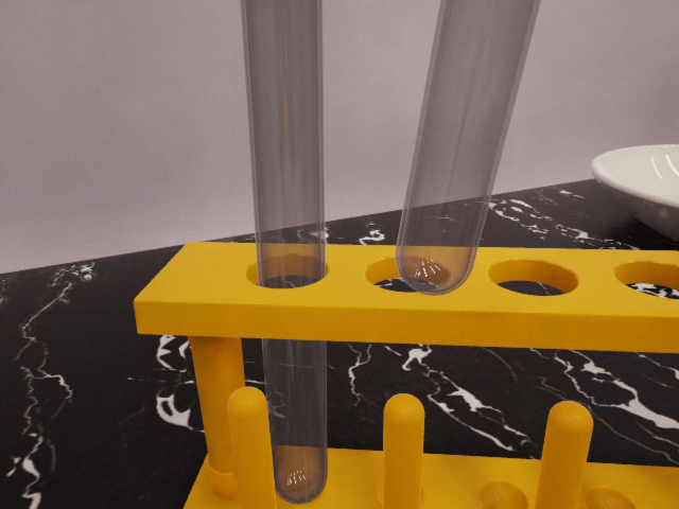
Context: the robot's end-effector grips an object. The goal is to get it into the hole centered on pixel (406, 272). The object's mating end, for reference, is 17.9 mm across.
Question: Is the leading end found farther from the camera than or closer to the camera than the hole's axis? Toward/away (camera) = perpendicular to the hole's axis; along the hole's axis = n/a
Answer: Closer
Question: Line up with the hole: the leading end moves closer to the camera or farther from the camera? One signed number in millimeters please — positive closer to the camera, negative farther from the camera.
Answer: -13.4
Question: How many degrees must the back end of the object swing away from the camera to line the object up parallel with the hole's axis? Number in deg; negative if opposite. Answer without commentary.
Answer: 3
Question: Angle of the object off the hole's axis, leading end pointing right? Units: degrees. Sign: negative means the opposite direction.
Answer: -8
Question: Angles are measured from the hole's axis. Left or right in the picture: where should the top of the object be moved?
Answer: Left
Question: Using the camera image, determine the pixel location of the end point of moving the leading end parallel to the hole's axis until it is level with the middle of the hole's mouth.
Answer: (426, 297)
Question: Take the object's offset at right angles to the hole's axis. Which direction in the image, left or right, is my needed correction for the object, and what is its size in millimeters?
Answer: Left, 5.1 mm
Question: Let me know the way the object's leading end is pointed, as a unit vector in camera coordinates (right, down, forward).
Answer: [-0.11, 0.88, 0.46]
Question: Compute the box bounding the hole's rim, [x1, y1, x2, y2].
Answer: [364, 255, 449, 291]
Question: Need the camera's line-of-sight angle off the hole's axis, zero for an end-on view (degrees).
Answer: 65 deg
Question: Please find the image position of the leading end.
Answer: (427, 289)
